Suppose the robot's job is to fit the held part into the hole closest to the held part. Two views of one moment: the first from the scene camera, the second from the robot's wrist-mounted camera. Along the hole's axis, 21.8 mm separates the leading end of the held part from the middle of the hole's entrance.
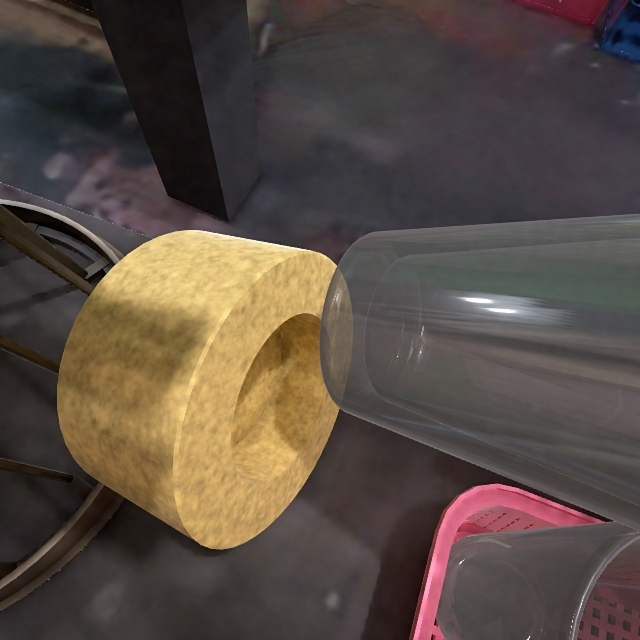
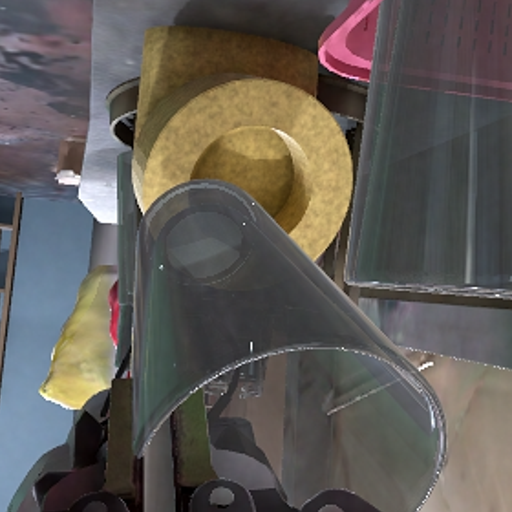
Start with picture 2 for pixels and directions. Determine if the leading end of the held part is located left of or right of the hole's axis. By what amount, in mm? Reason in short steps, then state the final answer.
Leading end at (201, 238), hole at (251, 190)
Gap along the axis ≈ 21.8 mm
Pushed straight in, it lands at (190, 222)
Its miss has a component of 60.1 px left
Scale that way ≈ 2.17 px/mm
Offset = 60.1 / 2.17 = 27.7 mm
Answer: left, 27.7 mm
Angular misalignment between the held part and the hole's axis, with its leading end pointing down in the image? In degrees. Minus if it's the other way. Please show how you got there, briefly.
Leading end at (201, 238)
50 mm back along its center line: (226, 305)
If it were straight, that would be at (233, 287)
The difference has a component of 17.8 px down in the image
At about 2.77 px/mm, that's 17.8 / 2.77 = 6.4 mm
Its back end leans asin(6.4 / 50) = 7° that way, so its leading end points up in the image
Answer: -7
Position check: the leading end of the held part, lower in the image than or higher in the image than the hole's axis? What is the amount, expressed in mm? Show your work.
Leading end at (201, 238), hole at (251, 190)
Gap along the axis ≈ 21.8 mm
Pushed straight in, it lands at (190, 222)
Its miss has a component of 29.2 px down in the image
Scale that way ≈ 2.14 px/mm
Offset = 29.2 / 2.14 = 13.6 mm
Answer: lower, 13.6 mm
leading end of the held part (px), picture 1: (366, 323)
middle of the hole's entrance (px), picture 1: (289, 398)
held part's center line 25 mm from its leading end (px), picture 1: (449, 336)
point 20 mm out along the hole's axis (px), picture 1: (342, 417)
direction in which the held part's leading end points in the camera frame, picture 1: [-0.83, -0.14, 0.54]
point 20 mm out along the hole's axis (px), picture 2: (265, 201)
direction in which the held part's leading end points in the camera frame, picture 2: [-0.14, -0.39, 0.91]
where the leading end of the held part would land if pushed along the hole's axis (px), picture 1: (304, 307)
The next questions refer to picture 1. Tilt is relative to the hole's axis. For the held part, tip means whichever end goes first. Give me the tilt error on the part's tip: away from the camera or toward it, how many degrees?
Away from the camera, 7°
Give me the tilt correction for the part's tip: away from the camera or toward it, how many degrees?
Toward the camera, 7°
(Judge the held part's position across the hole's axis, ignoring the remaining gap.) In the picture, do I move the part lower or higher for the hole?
Move it lower in the picture.
